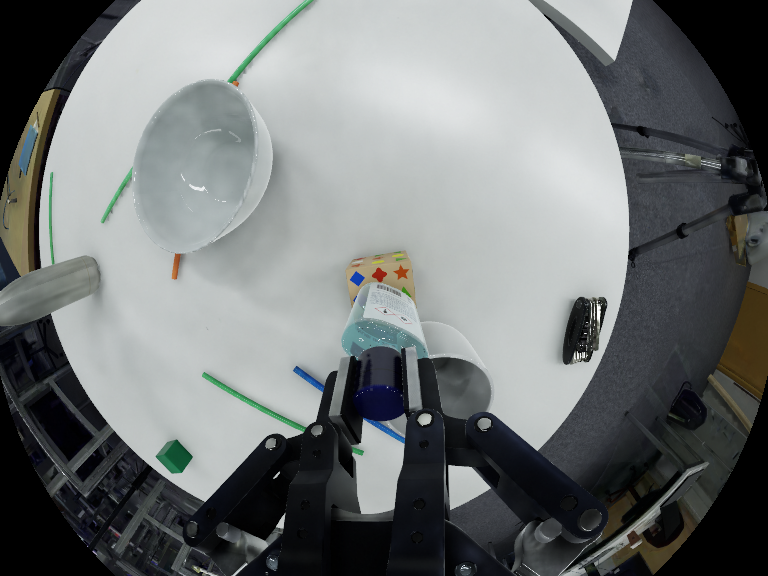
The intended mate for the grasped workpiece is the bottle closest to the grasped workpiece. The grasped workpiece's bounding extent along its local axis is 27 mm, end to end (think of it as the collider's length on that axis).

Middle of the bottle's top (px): [385, 357]
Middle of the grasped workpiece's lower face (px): [381, 364]
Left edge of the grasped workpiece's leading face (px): [356, 363]
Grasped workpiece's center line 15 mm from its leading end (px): [380, 386]
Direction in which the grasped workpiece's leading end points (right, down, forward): [0.01, -0.44, 0.90]
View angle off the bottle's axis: 29°
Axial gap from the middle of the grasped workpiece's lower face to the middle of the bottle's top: 6 mm
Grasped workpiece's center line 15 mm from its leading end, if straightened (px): [380, 381]
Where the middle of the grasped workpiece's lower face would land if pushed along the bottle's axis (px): [381, 358]
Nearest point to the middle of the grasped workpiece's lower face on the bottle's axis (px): [385, 363]
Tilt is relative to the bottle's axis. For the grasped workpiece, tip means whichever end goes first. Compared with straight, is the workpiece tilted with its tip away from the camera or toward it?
It's tilted with its tip toward the camera.
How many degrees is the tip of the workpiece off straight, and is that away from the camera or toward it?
11°, toward the camera
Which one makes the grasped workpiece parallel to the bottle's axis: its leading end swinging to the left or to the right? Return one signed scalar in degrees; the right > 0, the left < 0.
1
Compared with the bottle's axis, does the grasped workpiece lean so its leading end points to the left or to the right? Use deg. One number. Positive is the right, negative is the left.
-1
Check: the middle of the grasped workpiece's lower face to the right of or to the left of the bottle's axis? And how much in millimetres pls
2 mm left
